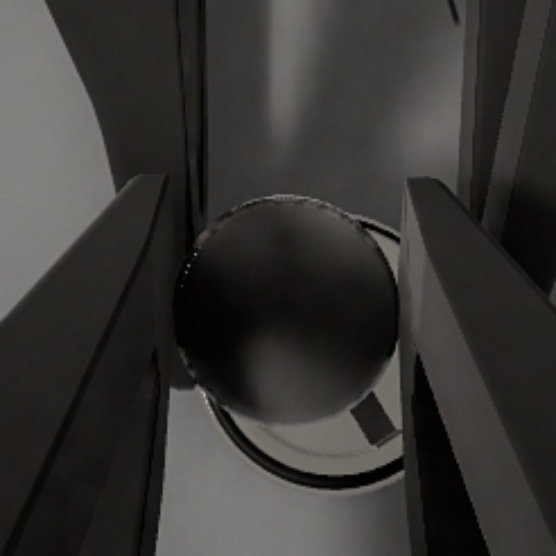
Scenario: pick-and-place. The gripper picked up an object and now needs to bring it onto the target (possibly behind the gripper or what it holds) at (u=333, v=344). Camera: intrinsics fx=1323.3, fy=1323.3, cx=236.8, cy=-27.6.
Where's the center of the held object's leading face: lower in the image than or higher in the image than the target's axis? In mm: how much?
higher, 1.9 mm
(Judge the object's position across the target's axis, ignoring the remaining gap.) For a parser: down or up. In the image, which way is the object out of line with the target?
up
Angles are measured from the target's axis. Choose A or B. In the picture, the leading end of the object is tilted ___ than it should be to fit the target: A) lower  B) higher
B
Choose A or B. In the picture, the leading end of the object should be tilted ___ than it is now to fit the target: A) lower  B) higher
A
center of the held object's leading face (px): (286, 306)
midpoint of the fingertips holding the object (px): (286, 231)
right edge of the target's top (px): (456, 344)
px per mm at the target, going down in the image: 10.1
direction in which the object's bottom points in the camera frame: [0.03, 0.07, 1.00]
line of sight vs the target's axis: 5°
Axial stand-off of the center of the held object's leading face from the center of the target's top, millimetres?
Can't tell exactly when looking along the axis: roughly 8 to 23 mm. A side view would settle it.
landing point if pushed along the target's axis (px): (281, 325)
